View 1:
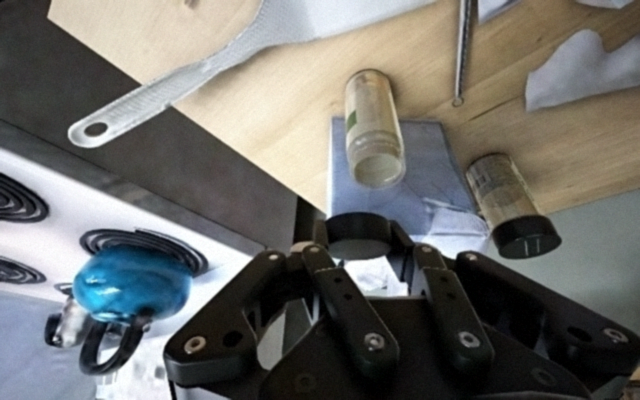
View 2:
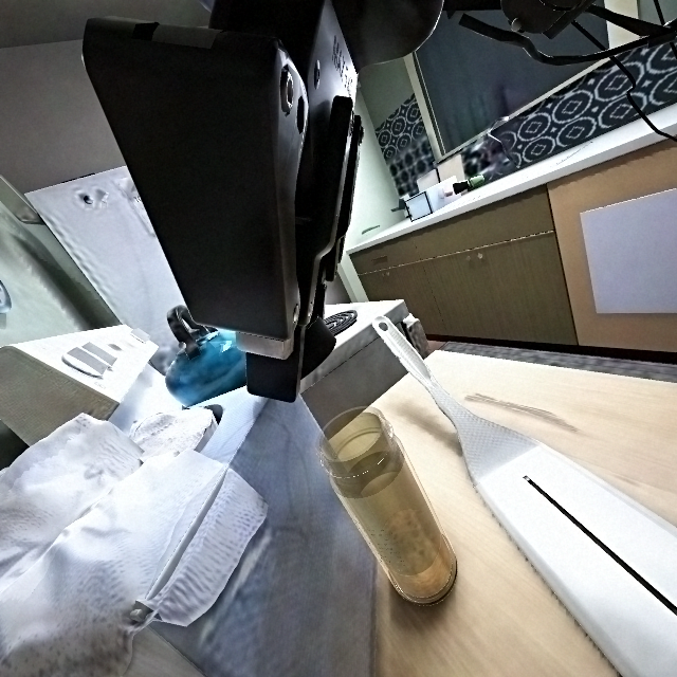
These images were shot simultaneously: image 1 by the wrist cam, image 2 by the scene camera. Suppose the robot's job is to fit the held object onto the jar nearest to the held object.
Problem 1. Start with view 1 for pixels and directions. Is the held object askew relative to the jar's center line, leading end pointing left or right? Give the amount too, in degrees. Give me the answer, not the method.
0°

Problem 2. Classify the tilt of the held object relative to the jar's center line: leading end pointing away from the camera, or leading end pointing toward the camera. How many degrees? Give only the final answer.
Toward, 8°

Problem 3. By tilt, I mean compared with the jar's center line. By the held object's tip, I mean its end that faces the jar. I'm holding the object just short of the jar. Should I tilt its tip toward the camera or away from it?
Away from the camera.

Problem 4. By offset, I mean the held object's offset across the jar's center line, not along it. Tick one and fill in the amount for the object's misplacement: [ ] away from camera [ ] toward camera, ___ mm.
Away from camera, 8.1 mm

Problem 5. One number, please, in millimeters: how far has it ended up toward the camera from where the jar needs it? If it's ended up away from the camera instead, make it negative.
-8.1 mm

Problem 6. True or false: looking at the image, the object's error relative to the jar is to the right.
False
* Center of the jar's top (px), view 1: (377, 173)
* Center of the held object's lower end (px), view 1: (355, 226)
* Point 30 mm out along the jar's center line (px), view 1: (382, 209)
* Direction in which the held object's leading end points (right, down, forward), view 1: [0.01, -0.87, 0.49]
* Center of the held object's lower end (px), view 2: (302, 363)
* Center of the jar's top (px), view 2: (349, 431)
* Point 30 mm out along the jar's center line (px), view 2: (321, 380)
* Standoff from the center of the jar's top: 35.3 mm
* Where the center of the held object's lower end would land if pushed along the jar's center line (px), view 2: (333, 417)
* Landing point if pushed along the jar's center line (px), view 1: (353, 183)
